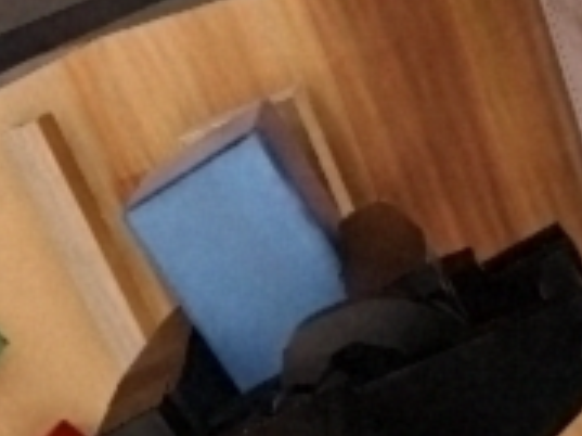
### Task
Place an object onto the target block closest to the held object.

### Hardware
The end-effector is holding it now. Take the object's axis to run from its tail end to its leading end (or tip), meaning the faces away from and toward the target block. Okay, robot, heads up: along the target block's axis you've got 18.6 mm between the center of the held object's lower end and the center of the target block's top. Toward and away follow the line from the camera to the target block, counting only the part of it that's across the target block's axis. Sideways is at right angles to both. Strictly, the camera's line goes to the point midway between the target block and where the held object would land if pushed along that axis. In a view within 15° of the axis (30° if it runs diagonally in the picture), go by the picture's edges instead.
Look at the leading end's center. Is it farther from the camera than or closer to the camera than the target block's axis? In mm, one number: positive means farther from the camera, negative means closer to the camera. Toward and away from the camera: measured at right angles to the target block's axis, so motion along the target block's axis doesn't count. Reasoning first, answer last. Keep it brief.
Leading end at (284, 255), target block at (286, 237)
Gap along the axis ≈ 18.6 mm
Pushed straight on, it lands at (296, 227)
Its miss has a component of 13.4 px closer to the camera
Scale that way ≈ 4.11 px/mm
Offset = 13.4 / 4.11 = 3.3 mm
Answer: -3.3
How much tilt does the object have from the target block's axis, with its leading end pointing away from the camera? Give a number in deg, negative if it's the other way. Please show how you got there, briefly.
Leading end at (284, 255)
20 mm back along its center line: (277, 286)
If it were straight, that would be at (269, 291)
The difference has a component of 7.6 px closer to the camera
At about 4.86 px/mm, that's 7.6 / 4.86 = 1.6 mm
Its tail end leans asin(1.6 / 20) = 5° that way, so its leading end points farther from the camera
Answer: 5
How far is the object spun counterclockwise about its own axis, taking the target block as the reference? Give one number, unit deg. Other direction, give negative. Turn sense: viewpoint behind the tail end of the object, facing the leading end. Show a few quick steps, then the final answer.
Across its leading end, its midline runs from (225, 289) to (345, 220)
Matched to the target block, that would run from (219, 280) to (350, 229)
So it's rolled about 9° counterclockwise
Answer: 9
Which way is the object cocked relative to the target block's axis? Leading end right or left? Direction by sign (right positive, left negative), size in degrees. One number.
-3
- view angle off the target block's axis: 21°
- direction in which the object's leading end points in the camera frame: [0.01, -0.30, 0.95]
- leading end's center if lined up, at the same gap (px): (273, 266)
